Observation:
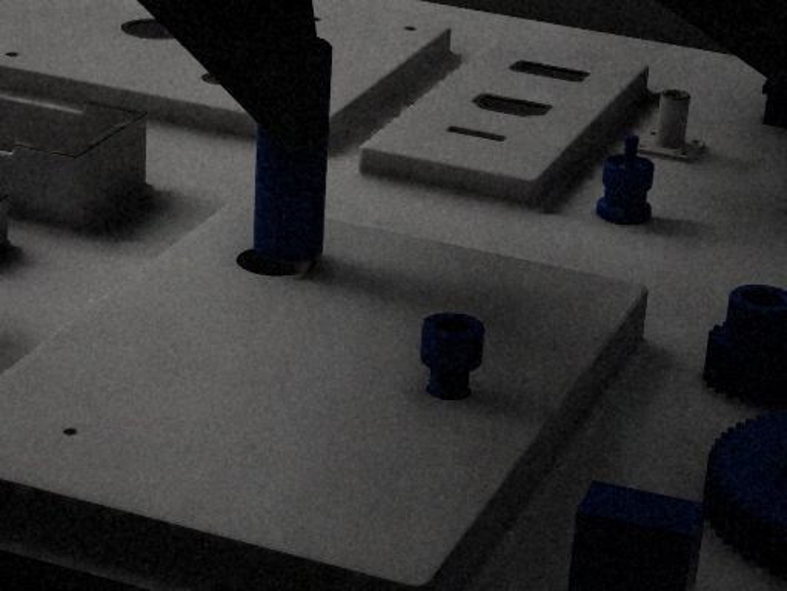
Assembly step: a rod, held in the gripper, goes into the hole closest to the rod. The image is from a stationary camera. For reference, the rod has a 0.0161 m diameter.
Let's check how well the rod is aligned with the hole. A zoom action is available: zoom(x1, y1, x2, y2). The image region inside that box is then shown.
zoom(190, 140, 360, 310)
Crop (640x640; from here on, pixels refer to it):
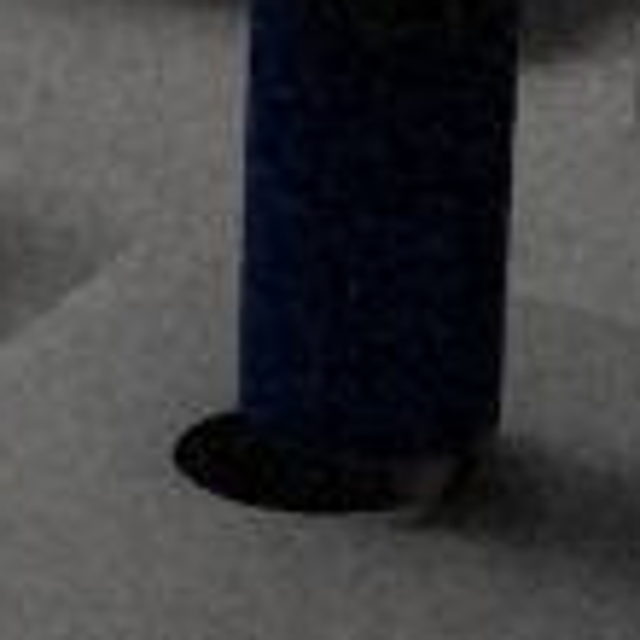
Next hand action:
Move the rod 3.1 mm left and 0.9 mm closer to the camera. Then push it straight in.
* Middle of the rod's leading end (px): [368, 413]
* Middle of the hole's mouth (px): [314, 457]
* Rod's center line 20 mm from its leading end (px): [381, 104]
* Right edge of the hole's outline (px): [454, 464]
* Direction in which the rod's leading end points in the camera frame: [-0.06, 0.91, 0.41]
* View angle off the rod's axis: 67°
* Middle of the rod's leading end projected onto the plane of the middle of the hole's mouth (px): [366, 454]
